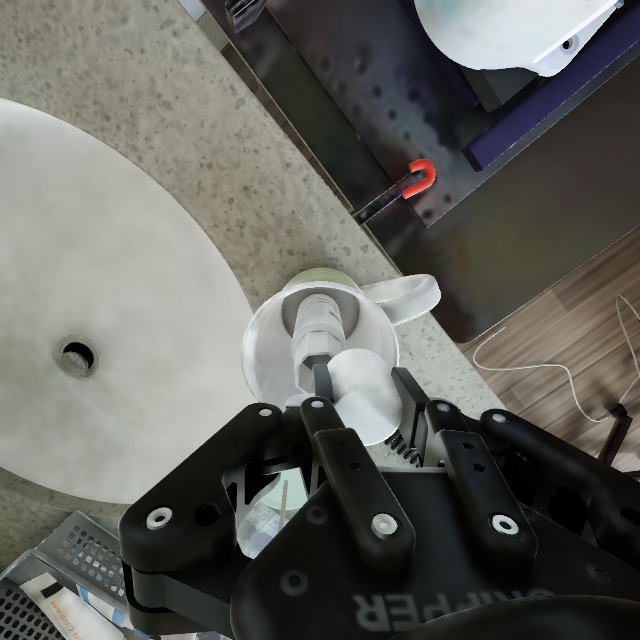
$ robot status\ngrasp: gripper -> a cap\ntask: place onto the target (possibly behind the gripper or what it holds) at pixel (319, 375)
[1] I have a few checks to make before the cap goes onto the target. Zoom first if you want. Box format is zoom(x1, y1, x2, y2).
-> zoom(260, 270, 460, 470)
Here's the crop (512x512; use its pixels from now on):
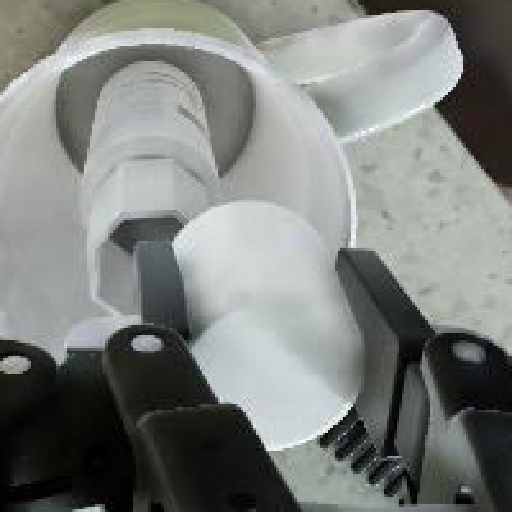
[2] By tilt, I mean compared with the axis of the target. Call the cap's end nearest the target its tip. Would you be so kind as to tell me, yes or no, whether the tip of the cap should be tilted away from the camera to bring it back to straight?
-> Yes
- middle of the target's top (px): [152, 270]
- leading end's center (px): [244, 273]
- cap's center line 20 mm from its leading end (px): [259, 328]
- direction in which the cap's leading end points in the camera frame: [-0.04, -0.34, 0.94]
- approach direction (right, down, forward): [-0.02, -0.30, 0.95]
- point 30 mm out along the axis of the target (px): [155, 347]
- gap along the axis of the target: 4 mm
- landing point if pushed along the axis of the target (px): [242, 264]
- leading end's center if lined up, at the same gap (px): [153, 280]
